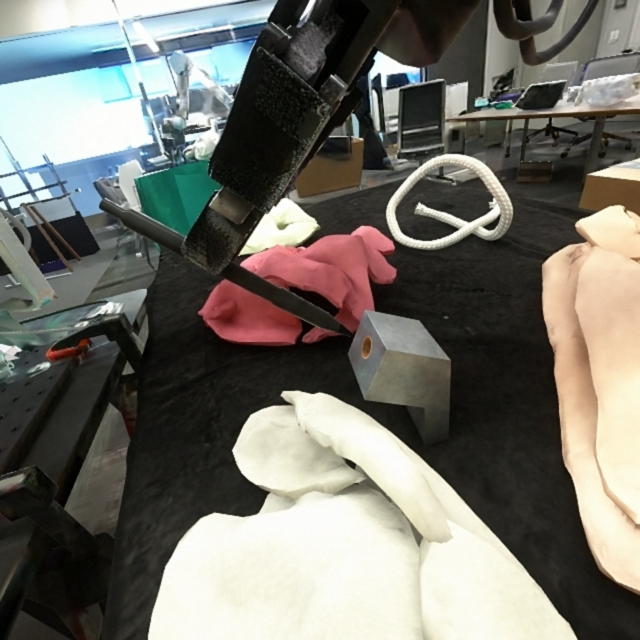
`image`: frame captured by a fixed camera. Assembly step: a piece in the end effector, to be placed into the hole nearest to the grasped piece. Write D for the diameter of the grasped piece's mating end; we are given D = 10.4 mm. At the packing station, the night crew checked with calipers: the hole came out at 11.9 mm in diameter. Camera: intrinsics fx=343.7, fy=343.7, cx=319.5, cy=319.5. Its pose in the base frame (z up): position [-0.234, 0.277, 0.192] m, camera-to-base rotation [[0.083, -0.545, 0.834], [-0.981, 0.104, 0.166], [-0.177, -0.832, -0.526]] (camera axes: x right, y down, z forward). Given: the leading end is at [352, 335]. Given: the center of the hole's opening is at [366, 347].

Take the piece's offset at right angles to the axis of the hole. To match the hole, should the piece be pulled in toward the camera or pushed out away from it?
Pulled in
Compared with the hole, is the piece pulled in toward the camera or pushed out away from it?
Pushed out
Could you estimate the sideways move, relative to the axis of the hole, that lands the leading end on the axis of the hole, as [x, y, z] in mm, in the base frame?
[-6.5, -0.4, -2.2]
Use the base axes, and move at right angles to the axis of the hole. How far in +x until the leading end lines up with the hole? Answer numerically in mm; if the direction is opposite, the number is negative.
-6.5
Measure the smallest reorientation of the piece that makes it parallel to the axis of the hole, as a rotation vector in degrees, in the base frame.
[-13, -7, 7]
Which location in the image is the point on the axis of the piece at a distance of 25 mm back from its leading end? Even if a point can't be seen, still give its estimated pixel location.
[315, 315]
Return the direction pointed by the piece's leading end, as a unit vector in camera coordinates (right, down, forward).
[0.86, 0.45, 0.24]
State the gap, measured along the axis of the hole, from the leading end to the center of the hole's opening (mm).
8.2
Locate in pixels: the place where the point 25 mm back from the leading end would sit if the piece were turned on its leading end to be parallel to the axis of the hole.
[311, 327]
